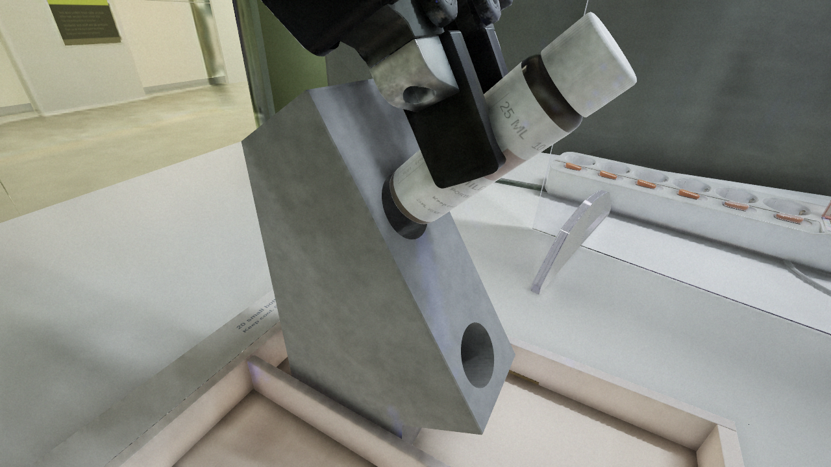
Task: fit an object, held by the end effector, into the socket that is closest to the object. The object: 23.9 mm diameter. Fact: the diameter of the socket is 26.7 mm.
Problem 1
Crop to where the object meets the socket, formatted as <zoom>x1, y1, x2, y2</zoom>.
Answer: <zoom>340, 0, 710, 370</zoom>
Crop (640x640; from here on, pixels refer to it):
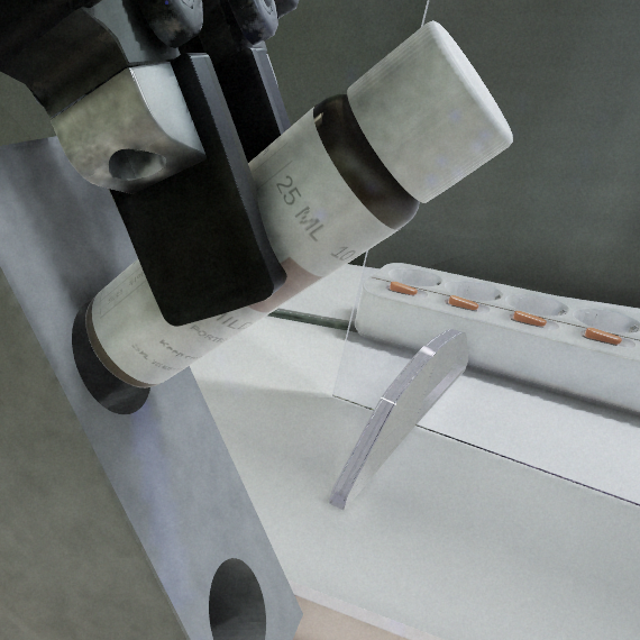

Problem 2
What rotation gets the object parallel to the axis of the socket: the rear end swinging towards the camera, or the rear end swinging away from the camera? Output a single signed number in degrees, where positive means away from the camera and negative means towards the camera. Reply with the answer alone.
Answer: 2

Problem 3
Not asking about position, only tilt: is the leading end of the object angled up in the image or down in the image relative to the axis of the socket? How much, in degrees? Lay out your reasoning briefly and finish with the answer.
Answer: Leading end at (124, 342)
50 mm back along its center line: (312, 201)
If it were straight, that would be at (344, 259)
The difference has a component of 65.4 px up in the image
At about 5.9 px/mm, that's 65.4 / 5.9 = 11.1 mm
Its rear end leans asin(11.1 / 50) = 13° that way, so its leading end points down in the image
=> down, 13°

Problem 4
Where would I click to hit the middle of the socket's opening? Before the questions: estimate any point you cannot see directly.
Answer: (114, 356)

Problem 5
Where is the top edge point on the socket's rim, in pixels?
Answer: (93, 299)

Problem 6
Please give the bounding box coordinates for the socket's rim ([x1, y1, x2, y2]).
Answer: [71, 298, 151, 414]

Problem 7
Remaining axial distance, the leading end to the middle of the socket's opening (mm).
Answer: 3.7 mm

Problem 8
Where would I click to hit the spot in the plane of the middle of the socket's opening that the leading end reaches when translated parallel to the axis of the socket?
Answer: (112, 347)
